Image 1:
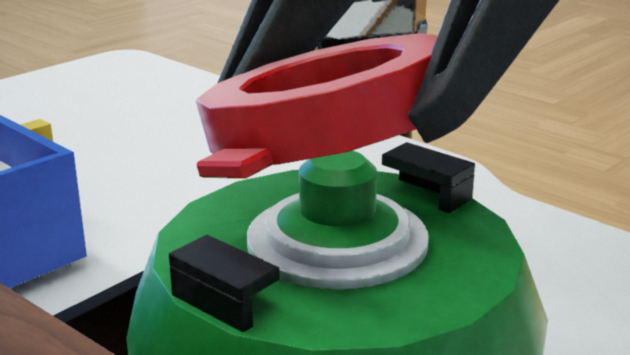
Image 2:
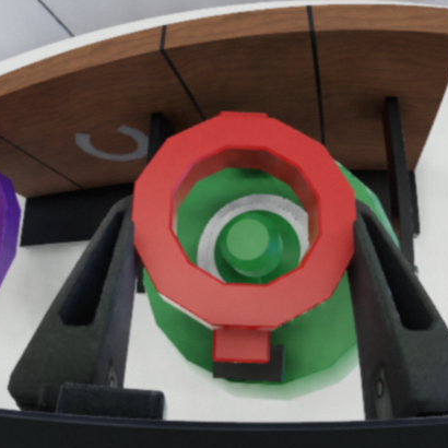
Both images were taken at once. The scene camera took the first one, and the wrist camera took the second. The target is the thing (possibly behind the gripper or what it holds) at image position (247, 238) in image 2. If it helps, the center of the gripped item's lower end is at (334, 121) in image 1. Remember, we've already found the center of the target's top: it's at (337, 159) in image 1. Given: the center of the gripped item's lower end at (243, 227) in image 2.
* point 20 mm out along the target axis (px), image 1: (337, 84)
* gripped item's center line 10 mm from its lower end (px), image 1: (325, 83)
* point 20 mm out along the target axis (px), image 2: (234, 220)
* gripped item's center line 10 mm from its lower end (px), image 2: (245, 216)
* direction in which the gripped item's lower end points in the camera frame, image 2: [0.04, 0.11, 0.99]
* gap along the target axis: 10 mm
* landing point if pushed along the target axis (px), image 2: (249, 237)
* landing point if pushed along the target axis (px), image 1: (334, 159)

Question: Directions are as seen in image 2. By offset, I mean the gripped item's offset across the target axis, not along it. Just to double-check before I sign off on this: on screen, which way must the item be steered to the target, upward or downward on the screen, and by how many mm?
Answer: Downward, 1 mm

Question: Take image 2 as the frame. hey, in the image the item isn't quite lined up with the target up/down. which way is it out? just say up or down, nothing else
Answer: up

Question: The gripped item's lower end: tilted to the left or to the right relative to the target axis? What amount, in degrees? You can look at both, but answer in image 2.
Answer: left, 15 deg

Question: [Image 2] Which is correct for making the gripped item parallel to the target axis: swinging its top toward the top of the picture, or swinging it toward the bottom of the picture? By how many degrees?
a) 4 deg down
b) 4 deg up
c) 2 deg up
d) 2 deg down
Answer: d

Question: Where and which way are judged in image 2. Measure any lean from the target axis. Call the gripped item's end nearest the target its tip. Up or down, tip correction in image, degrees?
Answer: Up 2°

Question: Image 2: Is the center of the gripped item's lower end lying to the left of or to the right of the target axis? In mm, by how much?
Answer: right, 1 mm

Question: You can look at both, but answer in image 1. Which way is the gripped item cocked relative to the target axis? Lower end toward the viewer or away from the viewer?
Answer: toward

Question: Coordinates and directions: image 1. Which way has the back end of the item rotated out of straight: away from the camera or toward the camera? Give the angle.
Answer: Away from the camera, 8°
